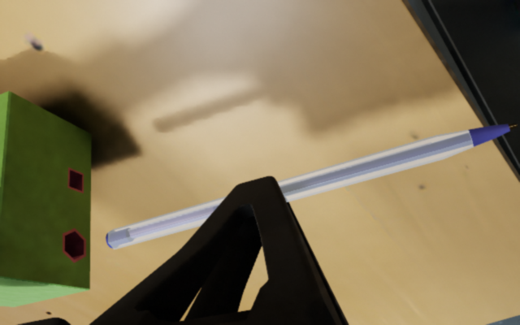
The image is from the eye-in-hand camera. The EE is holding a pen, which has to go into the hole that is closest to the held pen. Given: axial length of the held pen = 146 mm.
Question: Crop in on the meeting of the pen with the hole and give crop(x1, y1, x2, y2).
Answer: crop(0, 145, 180, 325)
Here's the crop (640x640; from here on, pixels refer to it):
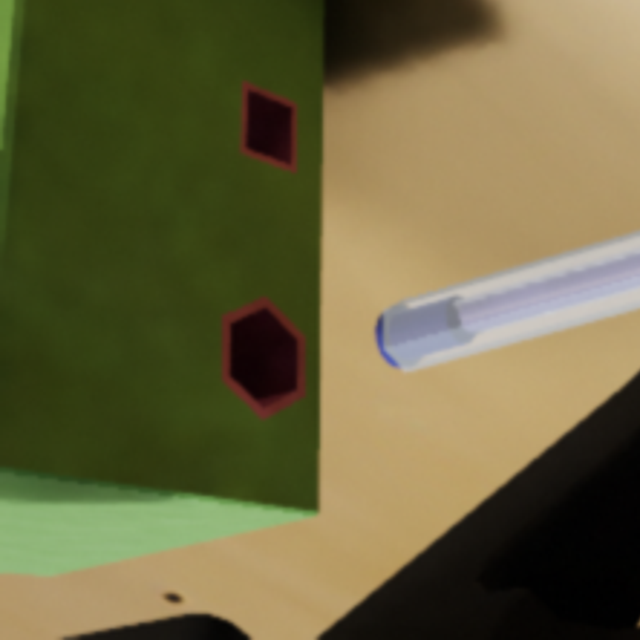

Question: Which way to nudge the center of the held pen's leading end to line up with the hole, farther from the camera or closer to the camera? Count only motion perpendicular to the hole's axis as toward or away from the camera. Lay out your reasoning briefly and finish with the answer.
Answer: Leading end at [393, 342], hole at [264, 357]
Gap along the axis ≈ 15.7 mm
Pushed straight in, it lands at [279, 372]
Its miss has a component of 11.1 px farther from the camera
Scale that way ≈ 6.33 px/mm
Offset = 11.1 / 6.33 = 1.8 mm
Final answer: Closer

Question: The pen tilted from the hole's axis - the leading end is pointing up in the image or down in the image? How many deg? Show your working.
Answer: Leading end at [393, 342]
30 mm back along its center line: [628, 275]
If it were straight, that would be at [630, 280]
The difference has a component of 5.2 px up in the image
At about 9.76 px/mm, that's 5.2 / 9.76 = 0.5 mm
Its tail end leans asin(0.5 / 30) = 1° that way, so its leading end points down in the image
Final answer: Down, 1 deg

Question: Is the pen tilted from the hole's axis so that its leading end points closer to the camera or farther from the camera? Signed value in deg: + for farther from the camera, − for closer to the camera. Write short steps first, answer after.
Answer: If it were straight, the pen would be seen about 53° from end-on
It's seen about 53° from end-on
Its tail end leans 53 - 53 = 0°
Final answer: 0
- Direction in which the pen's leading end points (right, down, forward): [-0.90, 0.28, 0.33]
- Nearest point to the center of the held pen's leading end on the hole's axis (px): [379, 326]
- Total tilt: 1 deg
